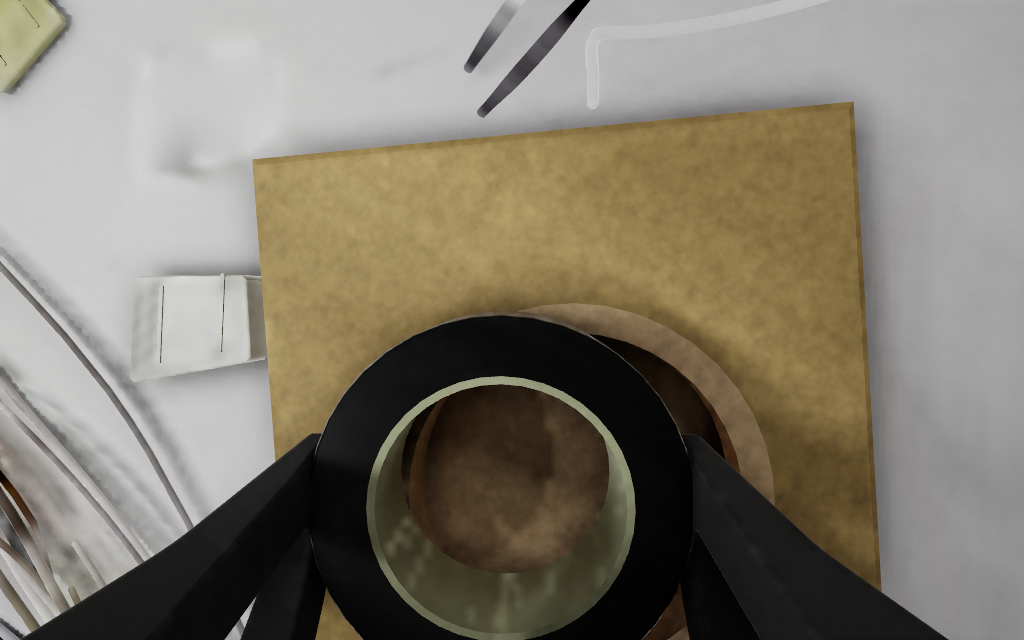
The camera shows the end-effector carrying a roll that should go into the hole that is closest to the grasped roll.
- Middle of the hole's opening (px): (571, 499)
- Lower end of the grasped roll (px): (505, 470)
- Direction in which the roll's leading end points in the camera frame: [0.02, -0.05, 1.00]
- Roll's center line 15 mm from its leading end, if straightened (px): (494, 495)
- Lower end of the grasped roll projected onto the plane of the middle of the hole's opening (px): (506, 467)
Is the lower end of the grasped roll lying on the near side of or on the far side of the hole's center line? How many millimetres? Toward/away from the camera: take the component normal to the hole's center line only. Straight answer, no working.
Near side, 3 mm
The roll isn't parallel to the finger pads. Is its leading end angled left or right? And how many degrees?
0 deg
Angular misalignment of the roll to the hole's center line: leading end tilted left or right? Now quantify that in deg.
Left, 5 deg
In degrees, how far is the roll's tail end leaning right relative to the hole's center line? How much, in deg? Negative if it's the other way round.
5
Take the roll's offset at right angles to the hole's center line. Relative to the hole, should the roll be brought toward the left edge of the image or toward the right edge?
It should be brought toward the right edge.
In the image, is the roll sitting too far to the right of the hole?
No
